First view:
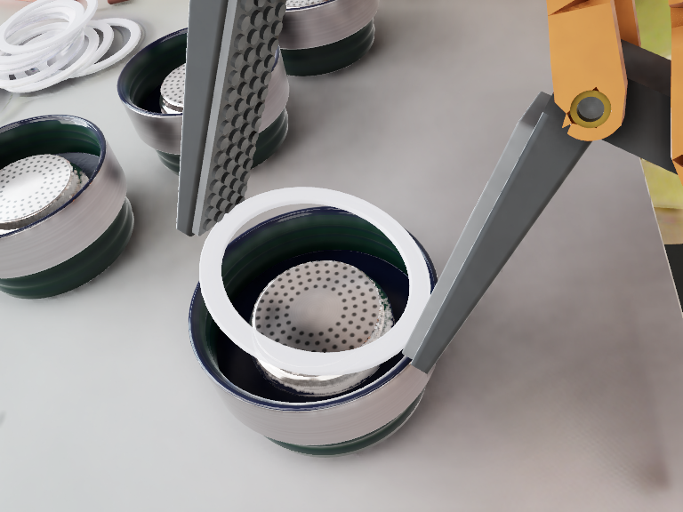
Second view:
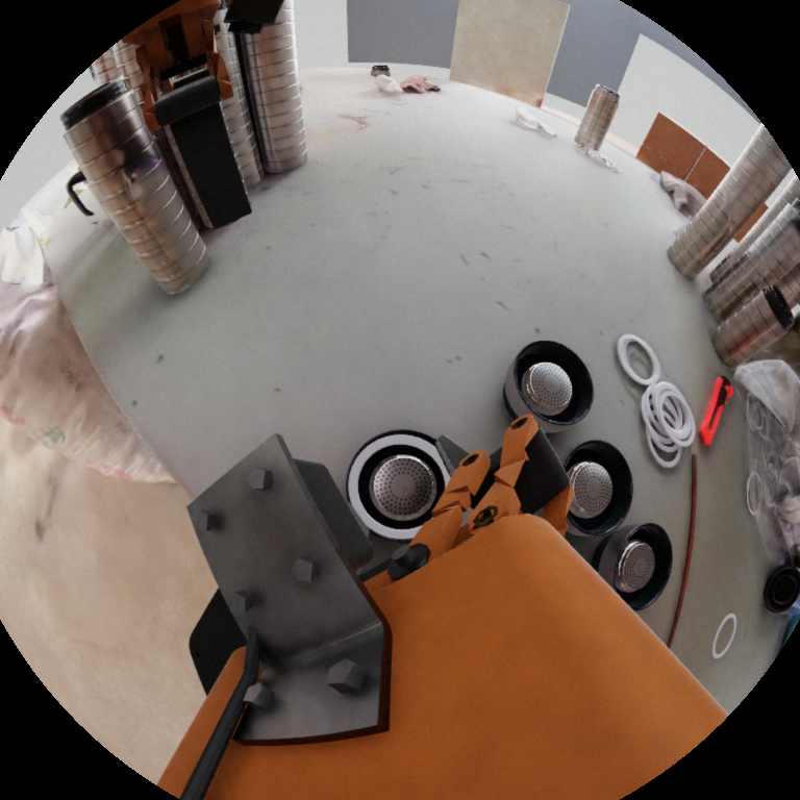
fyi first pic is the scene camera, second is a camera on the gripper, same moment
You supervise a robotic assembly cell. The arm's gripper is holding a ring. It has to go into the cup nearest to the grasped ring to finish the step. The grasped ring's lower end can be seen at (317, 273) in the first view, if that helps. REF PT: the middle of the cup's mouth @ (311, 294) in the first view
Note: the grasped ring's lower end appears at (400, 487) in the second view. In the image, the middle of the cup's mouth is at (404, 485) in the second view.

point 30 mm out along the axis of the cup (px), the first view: (287, 216)
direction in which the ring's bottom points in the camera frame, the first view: [-0.17, 0.63, 0.76]
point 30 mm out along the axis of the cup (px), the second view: (407, 479)
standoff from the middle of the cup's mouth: 10 mm
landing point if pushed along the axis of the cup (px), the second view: (400, 489)
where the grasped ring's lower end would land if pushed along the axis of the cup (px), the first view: (323, 296)
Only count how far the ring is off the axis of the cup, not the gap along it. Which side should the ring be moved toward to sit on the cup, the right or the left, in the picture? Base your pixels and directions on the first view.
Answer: left
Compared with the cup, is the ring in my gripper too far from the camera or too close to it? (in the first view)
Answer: It's too close to the camera.
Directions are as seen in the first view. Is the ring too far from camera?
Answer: No
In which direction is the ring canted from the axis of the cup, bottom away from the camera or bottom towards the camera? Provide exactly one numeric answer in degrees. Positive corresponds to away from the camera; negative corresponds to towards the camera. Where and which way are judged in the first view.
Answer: 6.4
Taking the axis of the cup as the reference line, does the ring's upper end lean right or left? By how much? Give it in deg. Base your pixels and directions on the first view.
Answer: 17.0° right
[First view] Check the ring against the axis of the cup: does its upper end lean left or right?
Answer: right
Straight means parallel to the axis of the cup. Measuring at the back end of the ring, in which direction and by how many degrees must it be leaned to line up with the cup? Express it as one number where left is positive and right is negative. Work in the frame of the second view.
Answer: -9.4°
